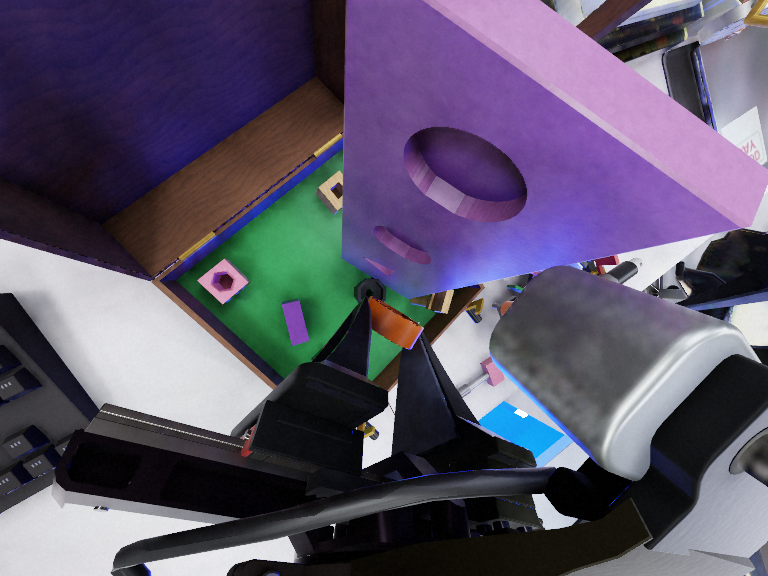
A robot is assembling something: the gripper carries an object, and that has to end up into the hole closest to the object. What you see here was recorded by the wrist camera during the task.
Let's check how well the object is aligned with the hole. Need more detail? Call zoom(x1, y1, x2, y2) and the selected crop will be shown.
zoom(310, 180, 510, 380)
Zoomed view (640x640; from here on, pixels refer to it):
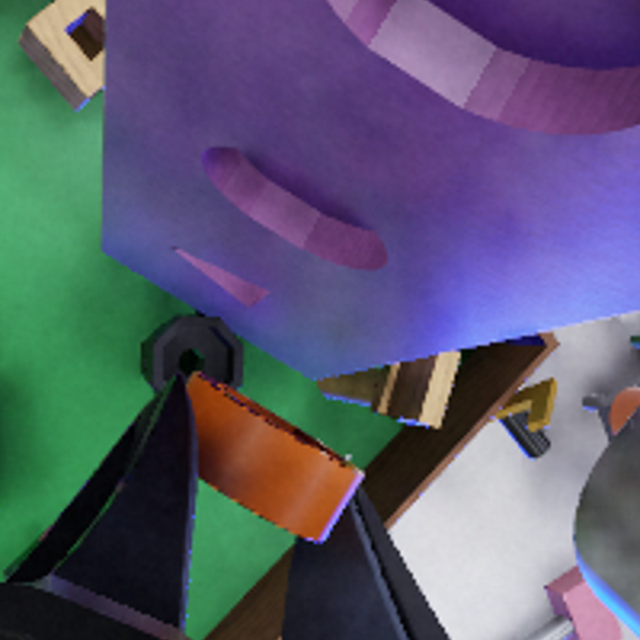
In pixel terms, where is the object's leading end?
(279, 421)
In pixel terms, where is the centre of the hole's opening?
(293, 211)
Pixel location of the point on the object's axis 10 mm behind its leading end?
(248, 472)
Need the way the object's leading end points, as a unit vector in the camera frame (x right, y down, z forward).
[0.52, -0.85, -0.01]
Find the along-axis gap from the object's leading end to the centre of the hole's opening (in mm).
30.4
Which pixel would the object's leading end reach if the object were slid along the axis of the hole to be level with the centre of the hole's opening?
(367, 268)
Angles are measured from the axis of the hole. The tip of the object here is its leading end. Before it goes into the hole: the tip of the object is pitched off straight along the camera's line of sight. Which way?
Toward the lens
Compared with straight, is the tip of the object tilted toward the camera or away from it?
The tip is tilted 9° toward the camera.
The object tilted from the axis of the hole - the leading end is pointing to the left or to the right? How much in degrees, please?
1 deg right
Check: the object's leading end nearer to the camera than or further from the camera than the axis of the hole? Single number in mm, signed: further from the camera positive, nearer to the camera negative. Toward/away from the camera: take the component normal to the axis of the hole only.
6.8
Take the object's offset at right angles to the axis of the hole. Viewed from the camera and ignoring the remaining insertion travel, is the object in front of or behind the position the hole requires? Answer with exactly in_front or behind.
behind
